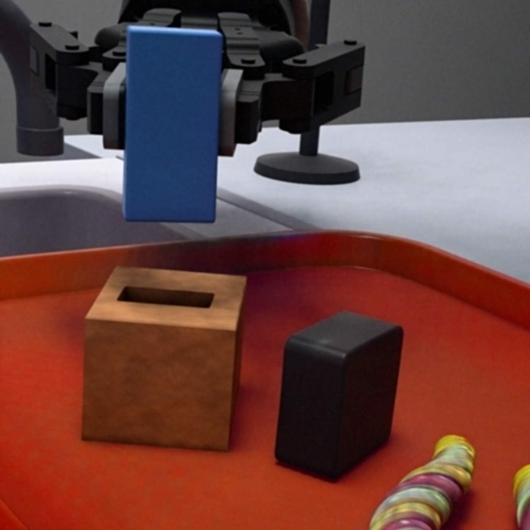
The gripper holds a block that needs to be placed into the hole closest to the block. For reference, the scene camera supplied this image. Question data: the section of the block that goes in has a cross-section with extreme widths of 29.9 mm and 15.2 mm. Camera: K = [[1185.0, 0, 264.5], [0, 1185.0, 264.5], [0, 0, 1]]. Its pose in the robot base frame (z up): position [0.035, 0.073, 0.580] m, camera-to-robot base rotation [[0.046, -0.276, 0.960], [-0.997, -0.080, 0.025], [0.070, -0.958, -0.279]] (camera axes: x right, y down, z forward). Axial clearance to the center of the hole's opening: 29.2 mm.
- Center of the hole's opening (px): (166, 297)
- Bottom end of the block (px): (168, 217)
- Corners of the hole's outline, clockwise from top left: (124, 285), (214, 293), (210, 308), (116, 300)
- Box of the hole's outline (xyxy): [116, 285, 214, 308]
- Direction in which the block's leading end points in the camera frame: [-0.07, 0.96, 0.28]
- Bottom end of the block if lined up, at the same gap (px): (170, 213)
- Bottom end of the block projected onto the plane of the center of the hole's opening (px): (164, 302)
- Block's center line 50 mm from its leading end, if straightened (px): (175, 64)

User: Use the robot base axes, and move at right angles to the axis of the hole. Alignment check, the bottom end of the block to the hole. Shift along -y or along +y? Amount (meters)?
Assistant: 0.0000 m

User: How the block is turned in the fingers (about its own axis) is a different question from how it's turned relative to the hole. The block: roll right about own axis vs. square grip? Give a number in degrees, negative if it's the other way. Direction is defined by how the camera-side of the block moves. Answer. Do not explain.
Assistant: 13

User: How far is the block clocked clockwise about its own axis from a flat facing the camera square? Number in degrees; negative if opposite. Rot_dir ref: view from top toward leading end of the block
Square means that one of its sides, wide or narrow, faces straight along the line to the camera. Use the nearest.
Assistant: -7

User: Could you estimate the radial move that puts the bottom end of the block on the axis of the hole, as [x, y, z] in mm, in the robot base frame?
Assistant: [5.6, 0.0, 0.0]

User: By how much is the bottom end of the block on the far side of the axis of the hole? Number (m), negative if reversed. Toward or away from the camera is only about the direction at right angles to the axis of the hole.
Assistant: -0.0056

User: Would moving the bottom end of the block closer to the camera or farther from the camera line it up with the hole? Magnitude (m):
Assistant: Farther, 0.0056 m

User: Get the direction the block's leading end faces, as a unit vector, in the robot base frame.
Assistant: [0.00, 0.00, -1.00]

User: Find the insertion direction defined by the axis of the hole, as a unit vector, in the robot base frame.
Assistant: [0.00, 0.00, -1.00]

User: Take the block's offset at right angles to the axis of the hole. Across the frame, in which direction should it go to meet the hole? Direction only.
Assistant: right

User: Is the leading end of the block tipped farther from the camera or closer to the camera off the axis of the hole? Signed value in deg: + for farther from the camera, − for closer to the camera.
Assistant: 0

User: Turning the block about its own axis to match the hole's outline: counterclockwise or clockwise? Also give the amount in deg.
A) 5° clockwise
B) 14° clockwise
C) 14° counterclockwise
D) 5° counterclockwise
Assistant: B

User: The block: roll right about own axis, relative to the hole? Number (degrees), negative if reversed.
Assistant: 14
